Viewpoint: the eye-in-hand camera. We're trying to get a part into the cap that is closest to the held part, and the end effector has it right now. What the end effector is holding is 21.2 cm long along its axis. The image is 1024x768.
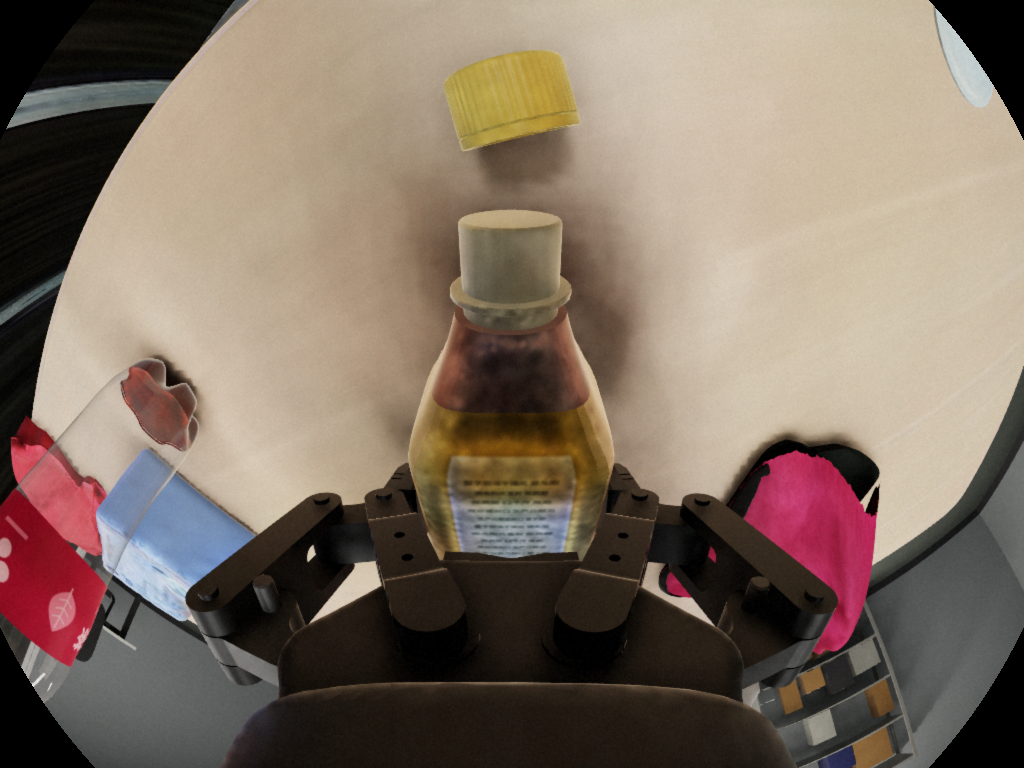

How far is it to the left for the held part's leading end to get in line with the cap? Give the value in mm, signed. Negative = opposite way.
-8

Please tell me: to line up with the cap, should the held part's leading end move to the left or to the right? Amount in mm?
right, 8 mm

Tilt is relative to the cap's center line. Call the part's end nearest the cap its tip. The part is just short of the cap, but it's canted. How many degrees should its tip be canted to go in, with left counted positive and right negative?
+14°

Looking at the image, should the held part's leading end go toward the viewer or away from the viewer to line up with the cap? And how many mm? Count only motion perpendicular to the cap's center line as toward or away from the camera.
Can't tell exactly from this view: probably between 8 mm toward and 17 mm away. I'd look again from closer, or from another side.

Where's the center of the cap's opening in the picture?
[521, 136]

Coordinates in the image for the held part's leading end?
[510, 217]

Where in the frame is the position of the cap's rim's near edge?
[523, 134]

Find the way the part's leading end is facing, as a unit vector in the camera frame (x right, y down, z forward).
[0.00, -0.81, -0.58]

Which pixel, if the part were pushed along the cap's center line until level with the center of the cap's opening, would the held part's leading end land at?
[489, 143]

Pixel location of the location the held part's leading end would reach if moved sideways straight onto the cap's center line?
[539, 206]

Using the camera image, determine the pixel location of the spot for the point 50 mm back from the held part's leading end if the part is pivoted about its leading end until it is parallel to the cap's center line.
[552, 381]
